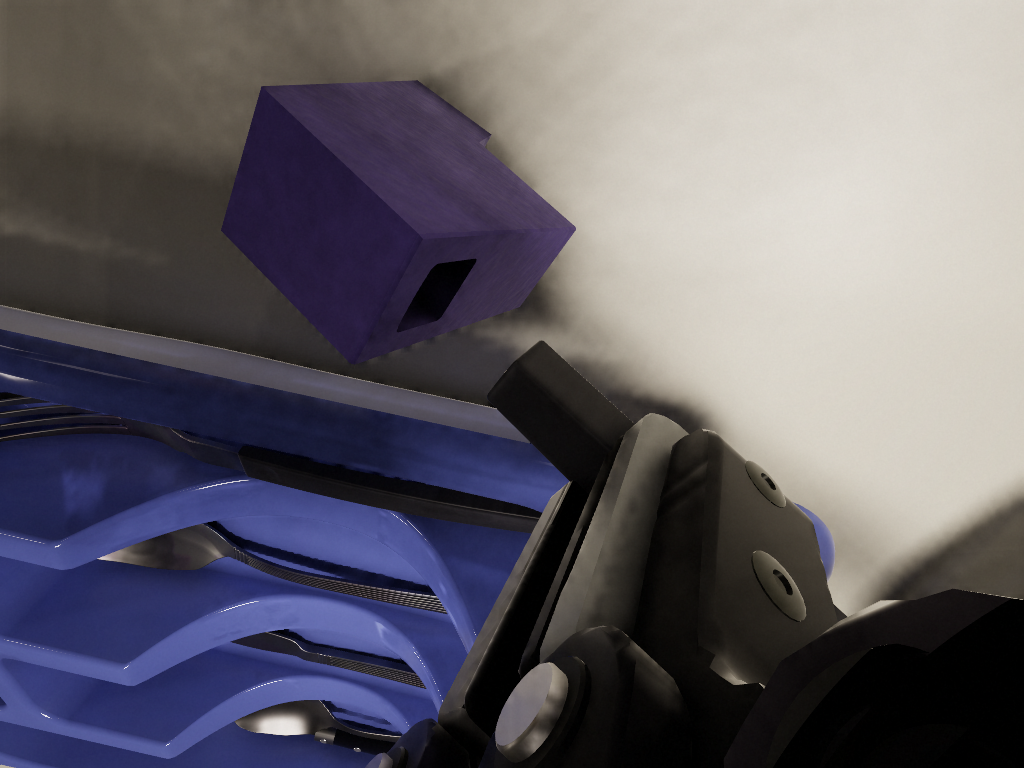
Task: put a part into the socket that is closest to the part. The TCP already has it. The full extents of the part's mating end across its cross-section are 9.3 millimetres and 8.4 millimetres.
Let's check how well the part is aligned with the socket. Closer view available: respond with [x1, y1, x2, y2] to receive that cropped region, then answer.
[360, 210, 590, 440]
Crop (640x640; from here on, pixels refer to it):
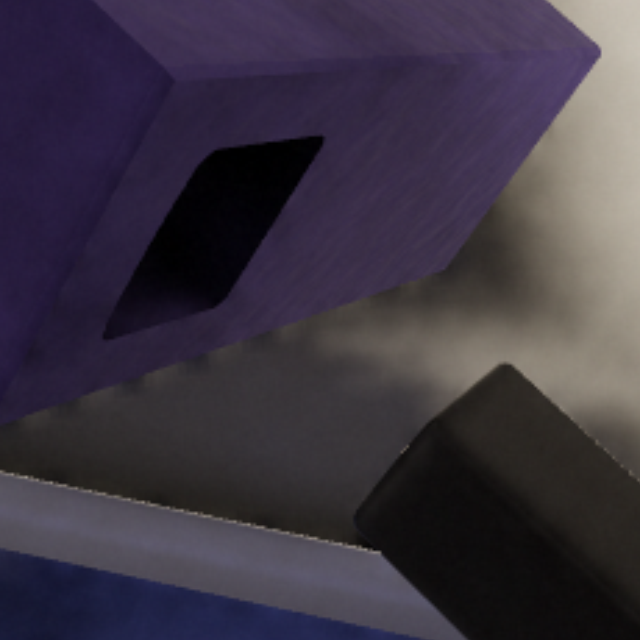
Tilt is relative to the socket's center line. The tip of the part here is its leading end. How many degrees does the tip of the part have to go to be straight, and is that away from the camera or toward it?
5°, away from the camera
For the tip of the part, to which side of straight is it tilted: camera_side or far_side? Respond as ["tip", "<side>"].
["tip", "camera_side"]
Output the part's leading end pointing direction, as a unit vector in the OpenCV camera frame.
[-0.72, -0.69, 0.07]
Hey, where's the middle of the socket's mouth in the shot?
(213, 237)
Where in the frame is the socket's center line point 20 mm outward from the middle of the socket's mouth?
(520, 532)
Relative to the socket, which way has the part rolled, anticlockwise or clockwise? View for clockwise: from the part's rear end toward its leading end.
Anticlockwise
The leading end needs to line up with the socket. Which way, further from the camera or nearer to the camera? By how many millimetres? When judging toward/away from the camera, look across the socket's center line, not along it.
Nearer, 5.4 mm
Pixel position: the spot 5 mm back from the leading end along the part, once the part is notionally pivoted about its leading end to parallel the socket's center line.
(497, 508)
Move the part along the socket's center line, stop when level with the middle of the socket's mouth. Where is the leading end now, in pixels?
(243, 264)
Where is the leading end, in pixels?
(425, 438)
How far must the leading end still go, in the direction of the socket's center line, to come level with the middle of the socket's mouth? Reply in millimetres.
13.0 mm
